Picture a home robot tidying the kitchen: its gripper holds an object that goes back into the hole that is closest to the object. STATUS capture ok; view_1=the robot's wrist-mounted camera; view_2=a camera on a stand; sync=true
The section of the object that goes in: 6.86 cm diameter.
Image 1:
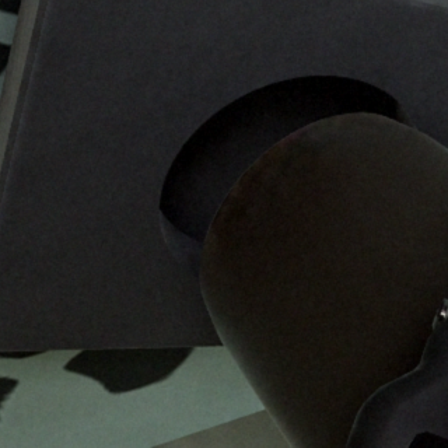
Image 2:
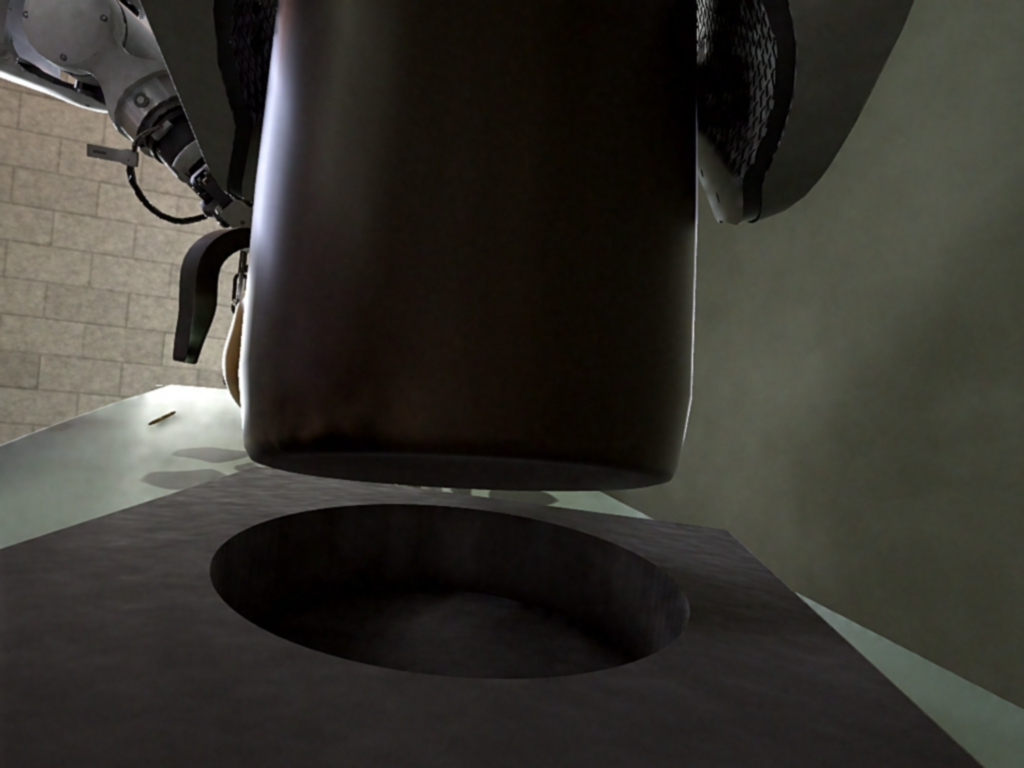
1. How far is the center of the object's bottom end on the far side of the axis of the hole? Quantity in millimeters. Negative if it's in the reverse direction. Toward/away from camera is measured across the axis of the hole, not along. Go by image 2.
0.1

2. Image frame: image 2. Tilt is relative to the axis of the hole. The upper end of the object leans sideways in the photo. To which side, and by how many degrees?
Left, 3°

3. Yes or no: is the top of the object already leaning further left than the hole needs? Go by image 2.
yes

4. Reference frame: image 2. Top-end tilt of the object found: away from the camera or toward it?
The top end is tilted 15° away from the camera.

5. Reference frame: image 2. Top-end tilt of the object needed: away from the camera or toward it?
The top end needs tilting 15° toward the camera.
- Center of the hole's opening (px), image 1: (298, 192)
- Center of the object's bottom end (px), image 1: (315, 223)
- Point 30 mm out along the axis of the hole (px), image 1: (337, 271)
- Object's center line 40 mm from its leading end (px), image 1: (418, 325)
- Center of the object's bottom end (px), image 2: (465, 477)
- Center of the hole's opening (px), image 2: (458, 561)
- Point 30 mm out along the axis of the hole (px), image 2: (480, 369)
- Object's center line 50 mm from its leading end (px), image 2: (482, 188)
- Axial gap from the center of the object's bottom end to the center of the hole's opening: 13.1 mm
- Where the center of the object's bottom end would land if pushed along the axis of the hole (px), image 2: (455, 560)
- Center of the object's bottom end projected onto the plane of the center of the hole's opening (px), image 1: (299, 191)

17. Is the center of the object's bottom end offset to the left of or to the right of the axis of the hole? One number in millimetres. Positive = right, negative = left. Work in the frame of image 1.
0.3

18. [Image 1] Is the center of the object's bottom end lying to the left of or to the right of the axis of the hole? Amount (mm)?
Right, 0.3 mm
